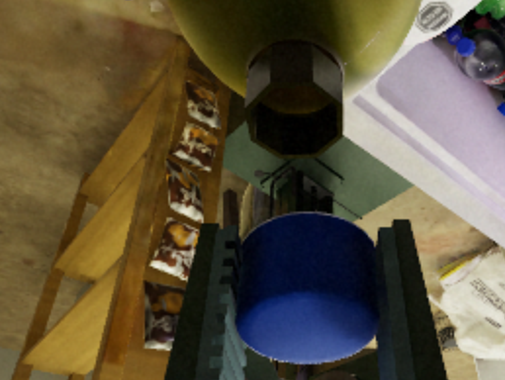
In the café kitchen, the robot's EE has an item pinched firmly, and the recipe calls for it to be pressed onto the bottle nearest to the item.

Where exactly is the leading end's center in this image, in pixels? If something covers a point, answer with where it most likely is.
(308, 261)
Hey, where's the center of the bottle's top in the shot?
(294, 123)
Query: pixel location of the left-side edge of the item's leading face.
(238, 261)
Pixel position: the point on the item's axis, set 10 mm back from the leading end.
(308, 297)
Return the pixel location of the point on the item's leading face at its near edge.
(308, 211)
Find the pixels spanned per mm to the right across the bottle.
4.1
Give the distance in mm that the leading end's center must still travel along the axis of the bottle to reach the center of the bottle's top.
31.8 mm
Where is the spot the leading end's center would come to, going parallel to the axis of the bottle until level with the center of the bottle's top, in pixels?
(306, 162)
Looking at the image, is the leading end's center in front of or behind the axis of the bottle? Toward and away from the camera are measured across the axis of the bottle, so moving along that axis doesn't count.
behind
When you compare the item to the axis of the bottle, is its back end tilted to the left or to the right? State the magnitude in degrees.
1 deg left
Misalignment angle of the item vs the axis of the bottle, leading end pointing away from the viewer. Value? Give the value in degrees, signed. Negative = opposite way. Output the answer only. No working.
6
